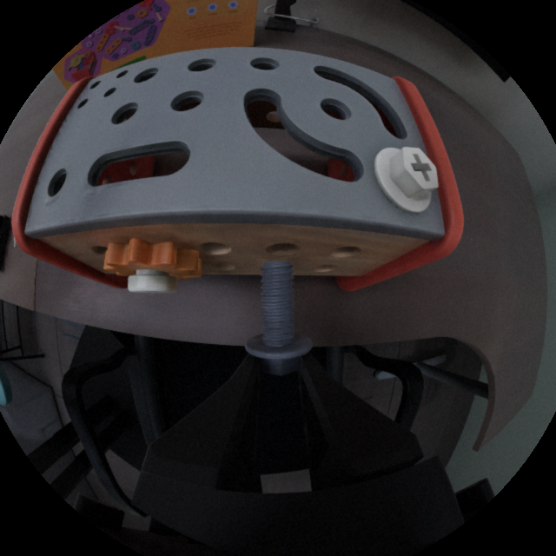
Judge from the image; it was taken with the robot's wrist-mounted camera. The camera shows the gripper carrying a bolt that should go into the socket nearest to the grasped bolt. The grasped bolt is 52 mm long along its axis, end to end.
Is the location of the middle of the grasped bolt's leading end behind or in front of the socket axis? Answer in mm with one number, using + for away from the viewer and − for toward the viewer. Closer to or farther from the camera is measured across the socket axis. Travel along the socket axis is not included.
-6
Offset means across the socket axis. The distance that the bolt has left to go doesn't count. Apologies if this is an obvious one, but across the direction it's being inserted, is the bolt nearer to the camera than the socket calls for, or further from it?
nearer
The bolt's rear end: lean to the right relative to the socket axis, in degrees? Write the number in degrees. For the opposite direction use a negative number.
0
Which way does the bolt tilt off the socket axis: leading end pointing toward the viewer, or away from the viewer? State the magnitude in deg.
15 degrees toward
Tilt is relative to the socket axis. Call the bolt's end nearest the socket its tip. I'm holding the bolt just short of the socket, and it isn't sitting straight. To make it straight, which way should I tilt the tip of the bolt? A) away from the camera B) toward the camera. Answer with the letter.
A
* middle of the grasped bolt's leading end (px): [277, 261]
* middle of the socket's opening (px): [282, 249]
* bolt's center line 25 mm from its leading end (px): [278, 314]
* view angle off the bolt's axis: 87 degrees
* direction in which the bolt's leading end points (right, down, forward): [-0.02, -1.00, -0.03]
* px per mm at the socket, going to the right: 2.0
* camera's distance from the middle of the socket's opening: 10.8 cm
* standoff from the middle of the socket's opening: 8 mm
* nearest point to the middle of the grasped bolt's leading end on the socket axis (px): [283, 265]
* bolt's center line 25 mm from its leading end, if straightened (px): [279, 315]
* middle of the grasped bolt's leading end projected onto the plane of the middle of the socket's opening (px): [277, 245]
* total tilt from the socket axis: 15 degrees
